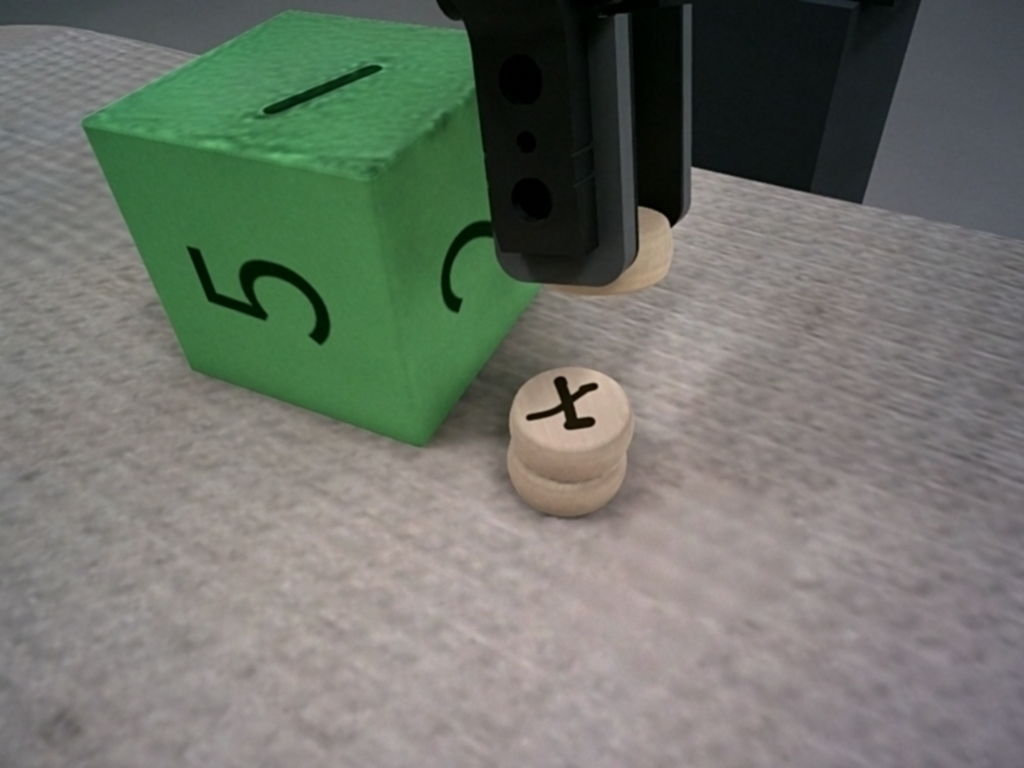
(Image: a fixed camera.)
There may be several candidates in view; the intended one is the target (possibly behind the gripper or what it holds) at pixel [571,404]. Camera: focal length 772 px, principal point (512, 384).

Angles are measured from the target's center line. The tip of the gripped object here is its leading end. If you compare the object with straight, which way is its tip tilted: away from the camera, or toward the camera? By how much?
Toward the camera, 17 degrees

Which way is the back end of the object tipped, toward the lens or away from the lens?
Away from the lens

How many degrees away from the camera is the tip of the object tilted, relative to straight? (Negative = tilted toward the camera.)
-17°

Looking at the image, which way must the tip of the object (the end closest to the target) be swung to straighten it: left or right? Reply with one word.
left

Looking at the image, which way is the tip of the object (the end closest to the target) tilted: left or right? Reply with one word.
right

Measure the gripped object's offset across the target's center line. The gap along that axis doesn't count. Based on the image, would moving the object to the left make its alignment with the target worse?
No

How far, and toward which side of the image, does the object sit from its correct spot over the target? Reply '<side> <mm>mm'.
right 5.3mm

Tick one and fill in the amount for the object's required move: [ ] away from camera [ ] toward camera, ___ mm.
Toward camera, 6.1 mm

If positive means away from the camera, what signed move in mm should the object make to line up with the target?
-6.1 mm

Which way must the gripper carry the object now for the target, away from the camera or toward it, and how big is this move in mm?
Toward the camera, 6.1 mm.
